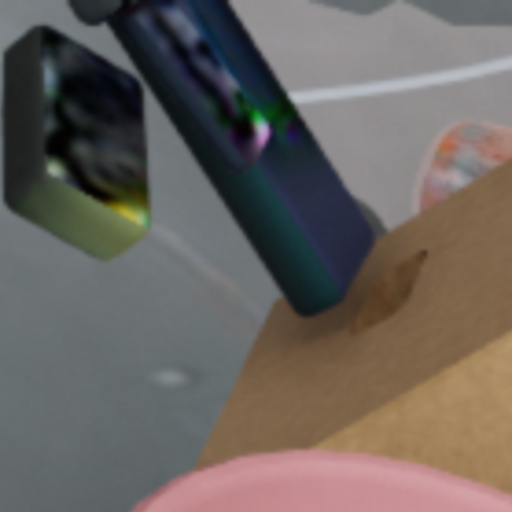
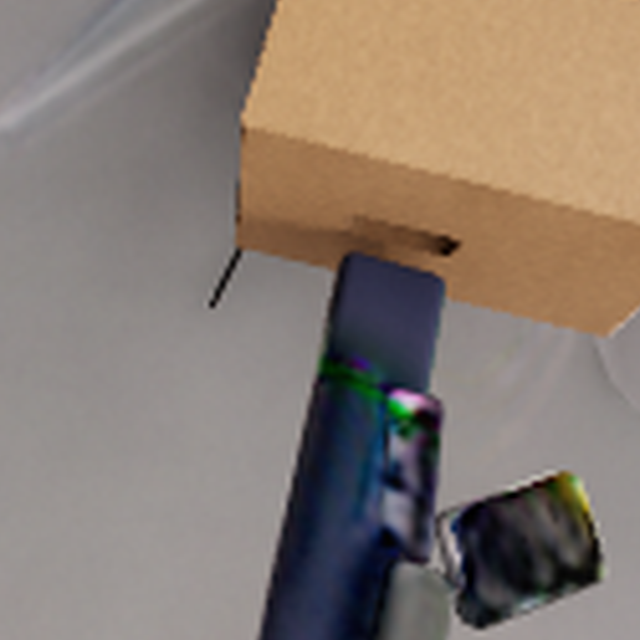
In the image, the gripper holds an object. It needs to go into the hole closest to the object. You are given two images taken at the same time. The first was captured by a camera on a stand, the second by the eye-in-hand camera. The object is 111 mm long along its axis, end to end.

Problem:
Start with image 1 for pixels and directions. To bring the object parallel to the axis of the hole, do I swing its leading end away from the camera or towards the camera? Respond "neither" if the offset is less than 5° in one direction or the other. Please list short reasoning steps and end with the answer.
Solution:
If it were straight, the object would be seen about 77° from end-on
It's seen about 76° from end-on
Its tail end leans 77 - 76 = 1° towards the camera, so its leading end points away from the camera
Answer: neither
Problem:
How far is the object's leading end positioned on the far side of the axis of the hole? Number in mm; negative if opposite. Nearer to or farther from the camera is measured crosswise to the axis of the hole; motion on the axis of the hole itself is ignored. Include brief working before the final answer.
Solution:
Image 1: leading end at [342, 285], hole at [388, 293]
Image 2: leading end at [393, 266], hole at [400, 235]
Let g be the gap along the axis, d the offset away from image 1's camera, and s the offset to the right in image 1
s ≈ -3.0 mm
In image 1 it looks 3.1 mm out along the axis: 0.97 g + 0.23 d = 3.1
In image 2 it looks -0.1 mm across the axis (right is positive): -0.96 d - 0.28 s = -0.1
Solving: g = 3.0 mm, d = 1.0 mm
Answer: 1.0
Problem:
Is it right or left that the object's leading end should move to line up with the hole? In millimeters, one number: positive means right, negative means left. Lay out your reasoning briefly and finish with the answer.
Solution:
Leading end at [342, 285], hole at [388, 293]
Gap along the axis ≈ 3.0 mm
Pushed straight in, it lands at [360, 310]
Its miss has a component of 32.7 px left
Scale that way ≈ 10.71 px/mm
Offset = 32.7 / 10.71 = 3.1 mm
Answer: 3.1
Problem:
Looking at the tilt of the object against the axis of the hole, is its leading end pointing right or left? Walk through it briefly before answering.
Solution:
Leading end at [342, 285]
20 mm back along its center line: [228, 103]
If it were straight, that would be at [218, 109]
The difference has a component of 10.9 px right
At about 10.93 px/mm, that's 10.9 / 10.93 = 1.0 mm
Its tail end leans asin(1.0 / 20) = 3° that way, so its leading end points left
Answer: Left
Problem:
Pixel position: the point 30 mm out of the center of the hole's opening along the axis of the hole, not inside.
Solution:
[202, 27]
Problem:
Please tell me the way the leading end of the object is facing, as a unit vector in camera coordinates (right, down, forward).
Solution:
[0.52, 0.76, 0.39]
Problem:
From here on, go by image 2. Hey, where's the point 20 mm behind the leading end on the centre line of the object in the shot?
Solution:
[361, 421]
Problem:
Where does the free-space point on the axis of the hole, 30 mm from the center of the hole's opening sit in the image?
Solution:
[349, 480]
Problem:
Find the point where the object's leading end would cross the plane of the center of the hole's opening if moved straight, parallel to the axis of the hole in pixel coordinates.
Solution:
[398, 245]
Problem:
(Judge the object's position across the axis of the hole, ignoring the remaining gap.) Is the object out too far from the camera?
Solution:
Yes
